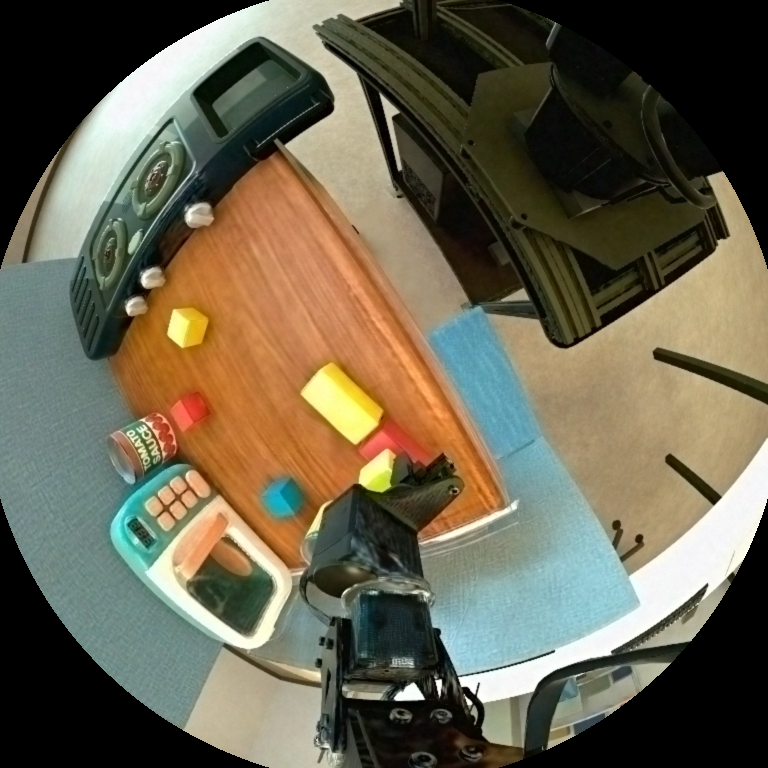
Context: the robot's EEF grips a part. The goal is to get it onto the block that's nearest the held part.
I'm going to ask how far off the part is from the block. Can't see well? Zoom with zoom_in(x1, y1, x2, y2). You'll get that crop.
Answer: zoom_in(320, 390, 470, 540)
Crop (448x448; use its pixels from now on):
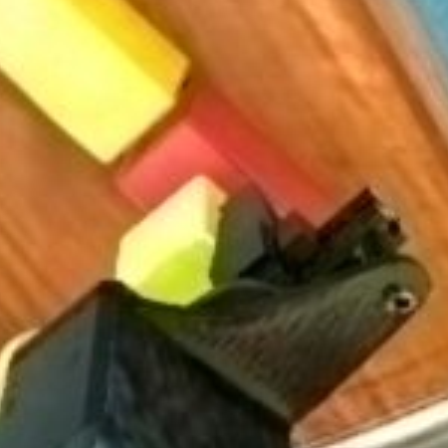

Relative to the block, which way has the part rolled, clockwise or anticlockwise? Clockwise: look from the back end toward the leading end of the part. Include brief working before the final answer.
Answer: Across its leading end, its midline runs from (157, 273) to (241, 206)
Matched to the block, that would run from (159, 275) to (239, 204)
So it's rolled about 3° clockwise
=> clockwise

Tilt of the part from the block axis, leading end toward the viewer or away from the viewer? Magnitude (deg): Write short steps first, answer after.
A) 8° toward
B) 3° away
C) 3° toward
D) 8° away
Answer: If it were straight, the part would be seen about 34° from end-on
It's seen about 31° from end-on
Its back end leans 34 - 31 = 3° toward the viewer, so its leading end points away from the viewer
=> B

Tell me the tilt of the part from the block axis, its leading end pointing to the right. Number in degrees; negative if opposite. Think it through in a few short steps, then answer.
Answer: Leading end at (198, 241)
20 mm back along its center line: (198, 284)
If it were straight, that would be at (187, 286)
The difference has a component of 10.5 px to the right
At about 4.24 px/mm, that's 10.5 / 4.24 = 2.5 mm
Its back end leans asin(2.5 / 20) = 7° that way, so its leading end points to the left
=> -7
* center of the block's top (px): (231, 225)
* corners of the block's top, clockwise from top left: (109, 183), (184, 115), (350, 264), (272, 320)
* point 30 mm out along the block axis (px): (218, 293)
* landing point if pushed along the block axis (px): (202, 223)
